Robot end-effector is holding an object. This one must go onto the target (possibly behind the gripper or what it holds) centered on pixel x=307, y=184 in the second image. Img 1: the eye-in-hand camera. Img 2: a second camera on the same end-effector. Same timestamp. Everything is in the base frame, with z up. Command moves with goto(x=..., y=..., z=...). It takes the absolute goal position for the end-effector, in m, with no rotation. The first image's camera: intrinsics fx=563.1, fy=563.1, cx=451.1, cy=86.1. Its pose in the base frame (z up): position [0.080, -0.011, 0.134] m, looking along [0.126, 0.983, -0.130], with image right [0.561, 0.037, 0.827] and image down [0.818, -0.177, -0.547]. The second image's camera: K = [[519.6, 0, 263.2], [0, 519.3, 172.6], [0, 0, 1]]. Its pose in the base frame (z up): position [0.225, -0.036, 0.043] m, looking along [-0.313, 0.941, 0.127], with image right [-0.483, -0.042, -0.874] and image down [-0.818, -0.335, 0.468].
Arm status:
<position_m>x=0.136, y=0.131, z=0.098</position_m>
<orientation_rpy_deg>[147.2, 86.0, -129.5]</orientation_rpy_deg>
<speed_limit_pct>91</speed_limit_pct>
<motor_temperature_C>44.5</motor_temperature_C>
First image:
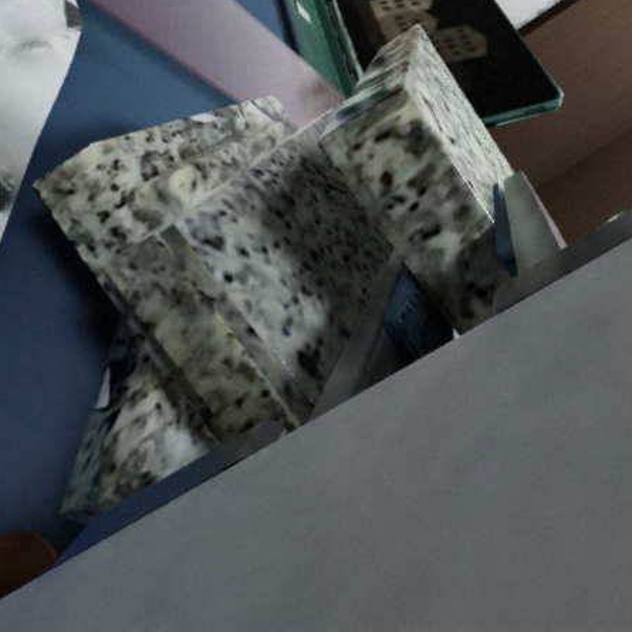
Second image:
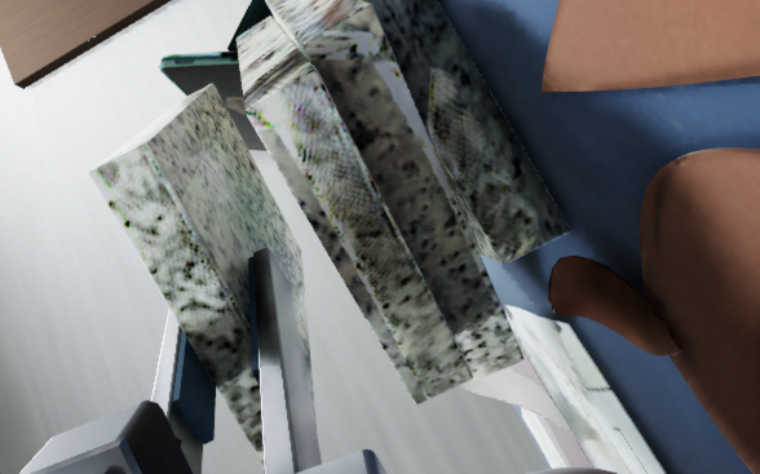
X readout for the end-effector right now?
0.136 m
